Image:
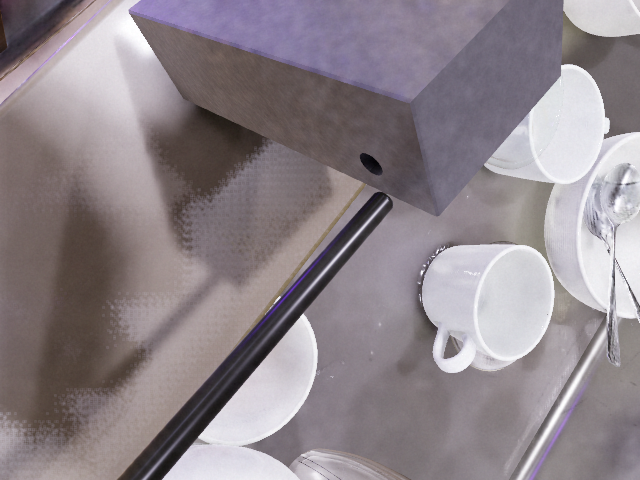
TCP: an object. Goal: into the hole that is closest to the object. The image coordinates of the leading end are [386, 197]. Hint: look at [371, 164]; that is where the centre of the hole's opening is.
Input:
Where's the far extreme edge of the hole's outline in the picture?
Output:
[367, 169]
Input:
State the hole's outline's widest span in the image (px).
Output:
29
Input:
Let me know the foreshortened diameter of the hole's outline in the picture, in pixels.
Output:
13
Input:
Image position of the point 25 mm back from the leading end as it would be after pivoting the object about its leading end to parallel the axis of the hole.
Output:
[299, 292]
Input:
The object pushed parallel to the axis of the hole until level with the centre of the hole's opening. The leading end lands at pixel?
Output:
[395, 187]
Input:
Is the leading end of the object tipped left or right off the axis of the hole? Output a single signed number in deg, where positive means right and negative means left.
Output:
-1.4
